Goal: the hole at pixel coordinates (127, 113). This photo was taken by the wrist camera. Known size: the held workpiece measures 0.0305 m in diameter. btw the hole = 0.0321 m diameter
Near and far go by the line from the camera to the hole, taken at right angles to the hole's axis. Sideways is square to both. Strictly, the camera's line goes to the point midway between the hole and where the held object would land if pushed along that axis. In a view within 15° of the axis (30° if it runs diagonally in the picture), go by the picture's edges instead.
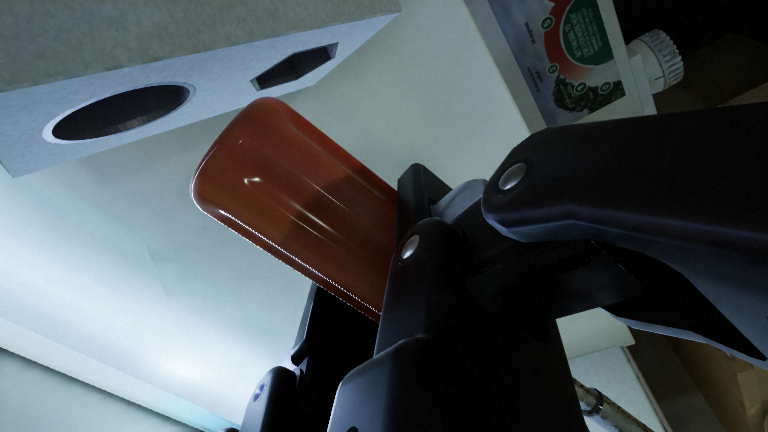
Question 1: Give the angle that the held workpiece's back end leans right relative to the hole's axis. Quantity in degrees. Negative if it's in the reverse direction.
+27.1
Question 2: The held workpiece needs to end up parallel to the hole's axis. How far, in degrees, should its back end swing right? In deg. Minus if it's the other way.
-27.1
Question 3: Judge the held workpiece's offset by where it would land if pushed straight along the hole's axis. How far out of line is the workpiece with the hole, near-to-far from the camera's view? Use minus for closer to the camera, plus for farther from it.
-23 mm
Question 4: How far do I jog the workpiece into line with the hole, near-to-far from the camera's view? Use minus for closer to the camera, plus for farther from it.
+23 mm
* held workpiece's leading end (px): (224, 142)
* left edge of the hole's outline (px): (56, 138)
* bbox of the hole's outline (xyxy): [51, 84, 189, 140]
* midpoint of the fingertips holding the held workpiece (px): (389, 232)
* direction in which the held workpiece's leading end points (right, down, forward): [-0.77, -0.58, -0.28]
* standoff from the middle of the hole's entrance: 19 mm
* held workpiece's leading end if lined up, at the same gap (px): (166, 179)
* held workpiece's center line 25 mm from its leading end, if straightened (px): (278, 239)
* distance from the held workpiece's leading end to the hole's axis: 27 mm
